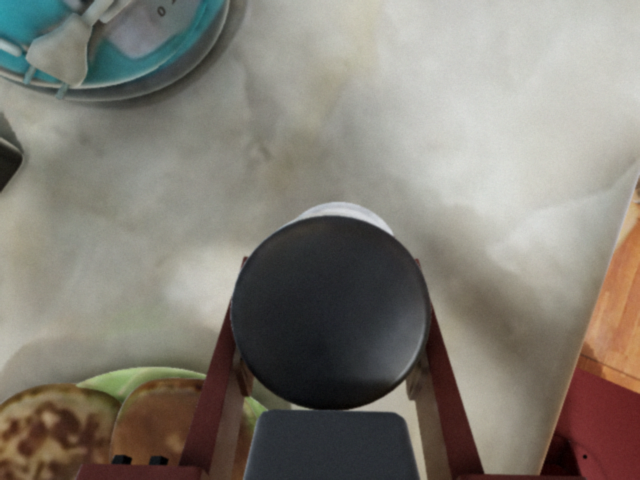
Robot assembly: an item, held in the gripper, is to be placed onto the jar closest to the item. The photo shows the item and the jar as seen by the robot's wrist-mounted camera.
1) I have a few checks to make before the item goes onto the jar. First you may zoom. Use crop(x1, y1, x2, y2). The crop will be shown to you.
crop(130, 120, 490, 480)
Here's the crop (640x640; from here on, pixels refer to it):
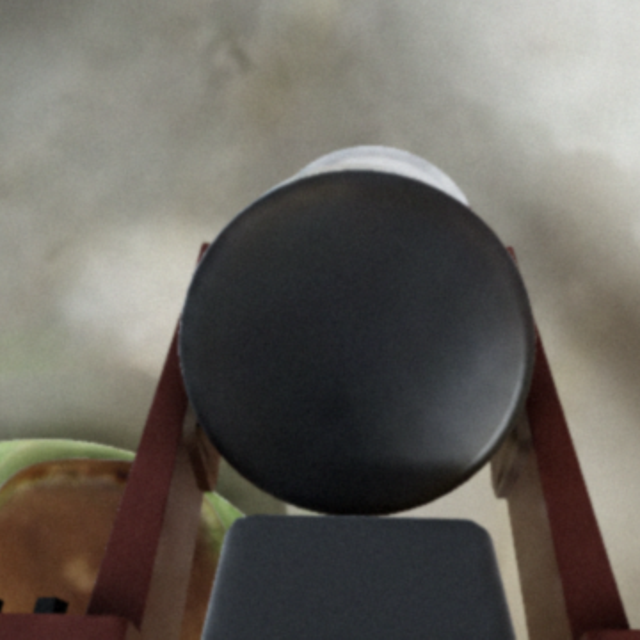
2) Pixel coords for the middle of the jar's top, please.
[370, 254]
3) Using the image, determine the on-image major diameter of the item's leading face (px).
292 px
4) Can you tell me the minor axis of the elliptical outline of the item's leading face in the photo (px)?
283 px
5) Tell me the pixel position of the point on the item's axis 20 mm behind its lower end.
[356, 345]
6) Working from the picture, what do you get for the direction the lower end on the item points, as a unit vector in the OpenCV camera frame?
[0.01, -0.12, 0.99]
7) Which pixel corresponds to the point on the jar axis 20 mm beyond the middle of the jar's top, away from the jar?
[374, 243]
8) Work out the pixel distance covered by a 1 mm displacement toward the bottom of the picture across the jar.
5.4
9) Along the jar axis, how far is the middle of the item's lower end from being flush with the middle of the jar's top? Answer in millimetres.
Hard to tell when looking along the axis: probably 0 to 12 mm. A look from the side would settle it.
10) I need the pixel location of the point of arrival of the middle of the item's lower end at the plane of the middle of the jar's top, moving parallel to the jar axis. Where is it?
[354, 309]
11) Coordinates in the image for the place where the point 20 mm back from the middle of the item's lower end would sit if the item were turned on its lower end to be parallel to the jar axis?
[355, 308]
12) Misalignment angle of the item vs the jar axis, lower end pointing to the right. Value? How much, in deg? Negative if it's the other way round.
0
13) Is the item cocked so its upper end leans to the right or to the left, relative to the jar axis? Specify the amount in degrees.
0 deg
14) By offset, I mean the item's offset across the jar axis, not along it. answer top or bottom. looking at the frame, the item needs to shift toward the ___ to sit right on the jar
top
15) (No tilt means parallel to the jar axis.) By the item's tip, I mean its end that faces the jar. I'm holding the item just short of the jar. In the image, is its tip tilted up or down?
Up
